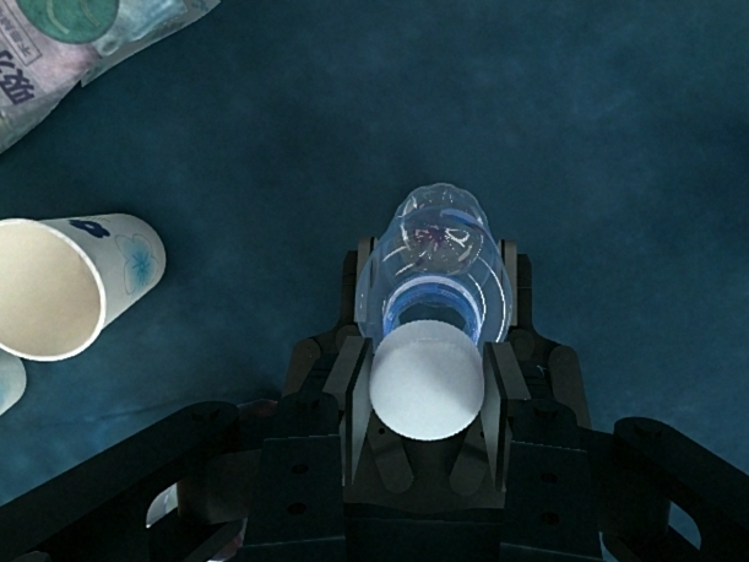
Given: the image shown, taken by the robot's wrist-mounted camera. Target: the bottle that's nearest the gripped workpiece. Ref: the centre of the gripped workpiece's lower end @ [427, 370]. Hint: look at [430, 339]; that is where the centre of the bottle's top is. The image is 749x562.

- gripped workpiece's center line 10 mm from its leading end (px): [426, 388]
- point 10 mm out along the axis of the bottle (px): [429, 352]

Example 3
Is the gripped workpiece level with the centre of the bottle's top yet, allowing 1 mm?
no
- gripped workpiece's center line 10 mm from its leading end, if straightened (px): [426, 385]
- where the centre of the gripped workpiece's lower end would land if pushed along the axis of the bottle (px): [428, 354]

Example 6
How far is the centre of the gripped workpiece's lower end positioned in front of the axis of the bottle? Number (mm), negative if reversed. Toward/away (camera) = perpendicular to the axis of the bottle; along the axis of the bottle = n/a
-5.0

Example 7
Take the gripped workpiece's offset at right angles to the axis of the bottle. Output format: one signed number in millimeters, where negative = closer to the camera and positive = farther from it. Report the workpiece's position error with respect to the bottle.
5.0

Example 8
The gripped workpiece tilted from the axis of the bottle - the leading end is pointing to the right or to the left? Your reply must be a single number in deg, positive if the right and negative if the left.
-1

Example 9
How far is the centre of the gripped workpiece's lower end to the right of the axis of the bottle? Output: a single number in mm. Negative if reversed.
0.0

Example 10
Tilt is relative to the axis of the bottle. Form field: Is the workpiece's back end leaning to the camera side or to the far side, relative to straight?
The back end leans 5° to the far side.
